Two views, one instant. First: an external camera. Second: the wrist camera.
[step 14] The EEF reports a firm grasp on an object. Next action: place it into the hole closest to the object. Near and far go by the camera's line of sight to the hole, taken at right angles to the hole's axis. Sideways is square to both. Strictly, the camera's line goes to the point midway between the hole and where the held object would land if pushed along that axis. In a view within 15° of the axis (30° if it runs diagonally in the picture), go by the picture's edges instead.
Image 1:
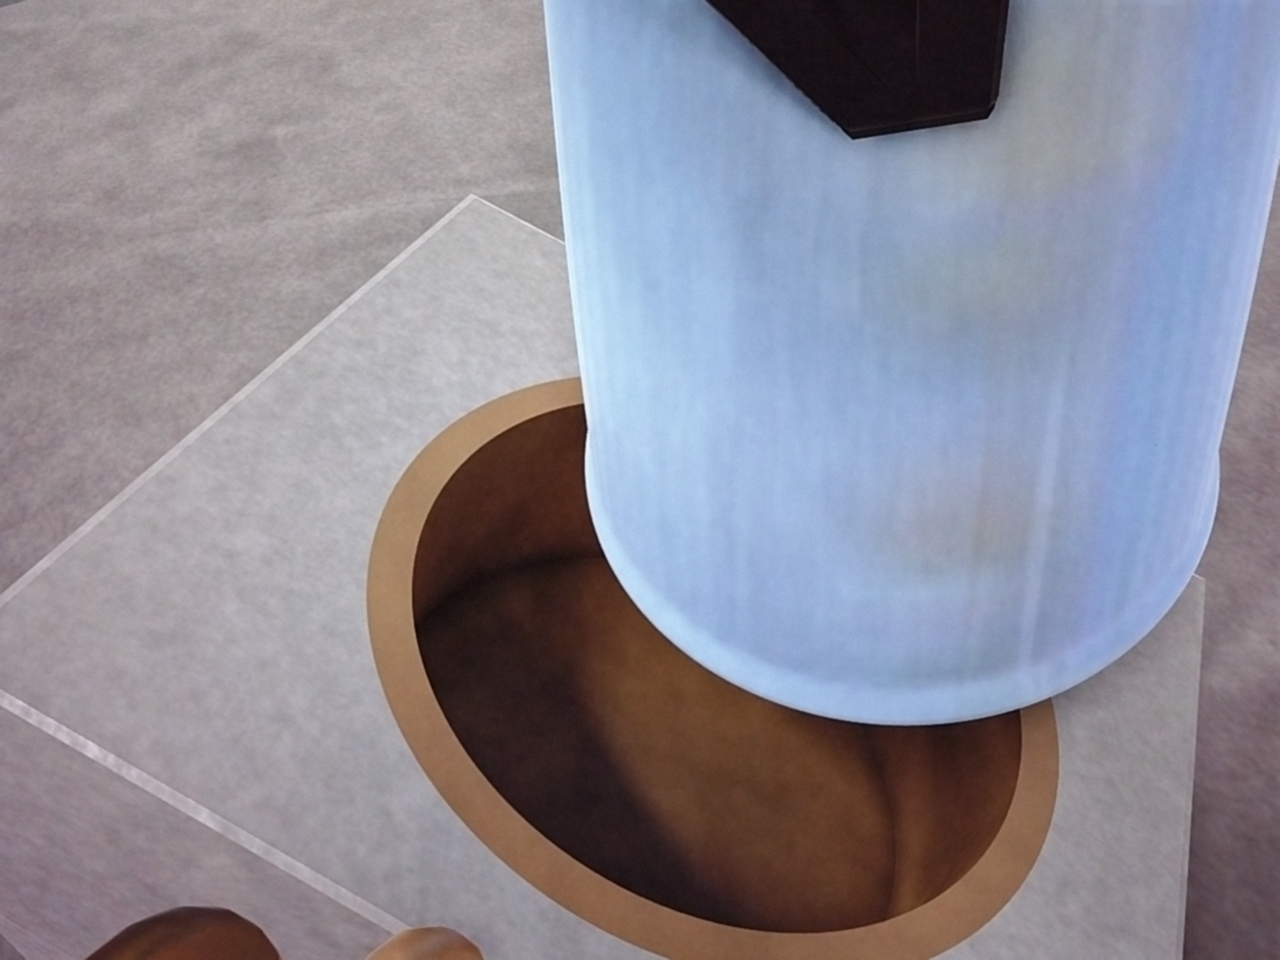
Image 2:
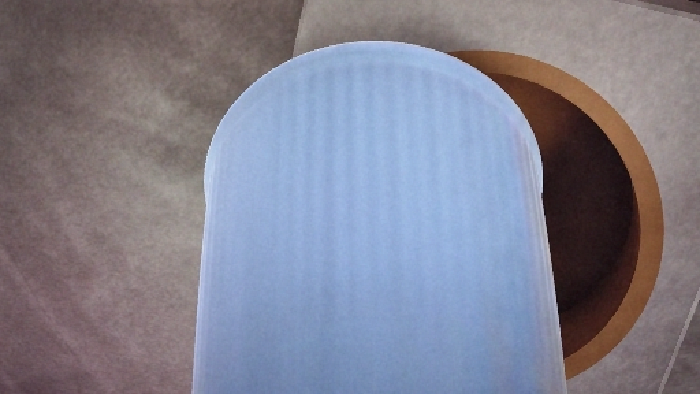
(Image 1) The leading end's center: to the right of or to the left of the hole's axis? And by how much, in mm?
Right, 5.1 mm

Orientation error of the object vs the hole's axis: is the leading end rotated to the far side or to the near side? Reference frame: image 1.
Far side

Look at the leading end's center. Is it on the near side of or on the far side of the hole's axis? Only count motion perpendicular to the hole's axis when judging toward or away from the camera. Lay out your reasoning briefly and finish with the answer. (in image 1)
Image 1: leading end at [888, 438], hole at [730, 622]
Image 2: leading end at [372, 195], hole at [472, 231]
Let g be the gap along the axis, d the offset away from image 1's camera, and s the offset to the right in image 1
s ≈ 5.1 mm
In image 1 it looks 32.7 mm out along the axis: 0.69 g + 0.72 d - 0.02 s = 32.7
In image 2 it looks -25.8 mm across the axis (right is positive): -0.99 d - 0.14 s = -25.8
Solving: g = 21.1 mm, d = 25.3 mm
=> Far side
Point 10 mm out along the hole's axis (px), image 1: [758, 576]
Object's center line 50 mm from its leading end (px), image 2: [376, 342]
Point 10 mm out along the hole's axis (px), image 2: [466, 240]
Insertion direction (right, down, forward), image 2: [0.29, -0.21, 0.93]
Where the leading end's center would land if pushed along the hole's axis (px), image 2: [392, 179]
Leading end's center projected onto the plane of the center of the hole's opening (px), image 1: [826, 536]
